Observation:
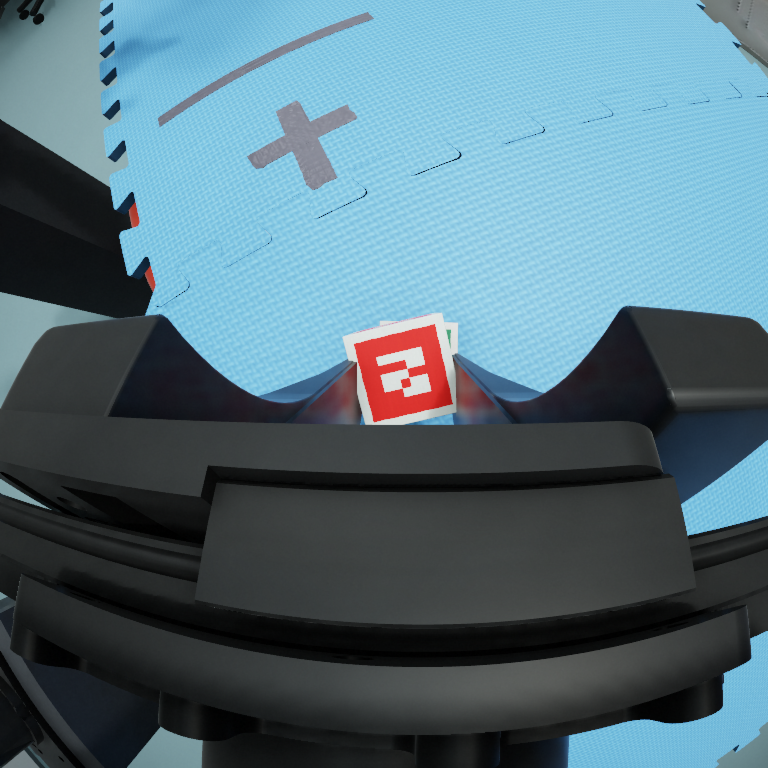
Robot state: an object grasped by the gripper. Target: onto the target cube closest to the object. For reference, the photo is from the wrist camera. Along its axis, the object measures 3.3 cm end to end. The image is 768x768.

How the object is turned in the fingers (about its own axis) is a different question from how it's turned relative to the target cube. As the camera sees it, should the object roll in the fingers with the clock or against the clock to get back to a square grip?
with the clock

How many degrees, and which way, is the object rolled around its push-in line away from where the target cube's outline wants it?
15° counterclockwise.

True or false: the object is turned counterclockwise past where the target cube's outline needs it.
True

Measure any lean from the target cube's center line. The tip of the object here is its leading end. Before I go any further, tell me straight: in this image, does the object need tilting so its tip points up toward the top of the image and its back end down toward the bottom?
No

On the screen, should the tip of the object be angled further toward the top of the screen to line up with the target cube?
No

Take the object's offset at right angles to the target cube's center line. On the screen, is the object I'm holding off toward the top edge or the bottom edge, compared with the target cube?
bottom

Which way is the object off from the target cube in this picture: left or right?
left

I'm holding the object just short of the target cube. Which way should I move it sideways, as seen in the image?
Right.
